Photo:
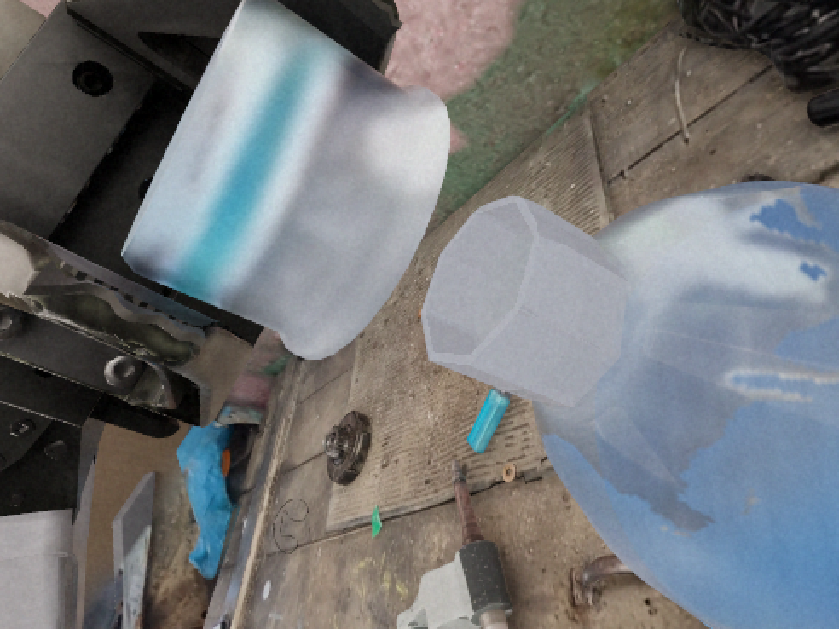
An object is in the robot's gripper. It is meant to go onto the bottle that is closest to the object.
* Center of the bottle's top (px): (471,278)
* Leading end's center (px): (359,221)
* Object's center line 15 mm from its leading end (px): (238,163)
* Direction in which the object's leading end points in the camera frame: [0.79, 0.38, 0.49]
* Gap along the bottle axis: 21.9 mm
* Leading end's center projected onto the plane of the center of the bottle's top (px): (498,289)
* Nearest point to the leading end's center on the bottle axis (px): (343,216)
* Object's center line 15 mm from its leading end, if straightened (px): (237,162)
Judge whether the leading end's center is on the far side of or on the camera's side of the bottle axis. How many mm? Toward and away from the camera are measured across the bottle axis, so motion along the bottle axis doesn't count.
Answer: 7.6 mm to the camera's side
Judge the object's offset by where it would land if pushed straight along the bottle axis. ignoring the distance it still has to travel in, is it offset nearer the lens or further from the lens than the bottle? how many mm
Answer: nearer the lens, 7.6 mm
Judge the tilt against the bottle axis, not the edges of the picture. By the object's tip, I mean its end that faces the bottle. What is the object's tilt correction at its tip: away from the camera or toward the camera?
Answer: The tip needs 4° toward the camera.
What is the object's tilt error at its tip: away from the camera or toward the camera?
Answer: The tip is off by 4° away from the camera.
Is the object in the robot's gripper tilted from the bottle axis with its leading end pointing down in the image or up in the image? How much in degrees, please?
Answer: 1° up
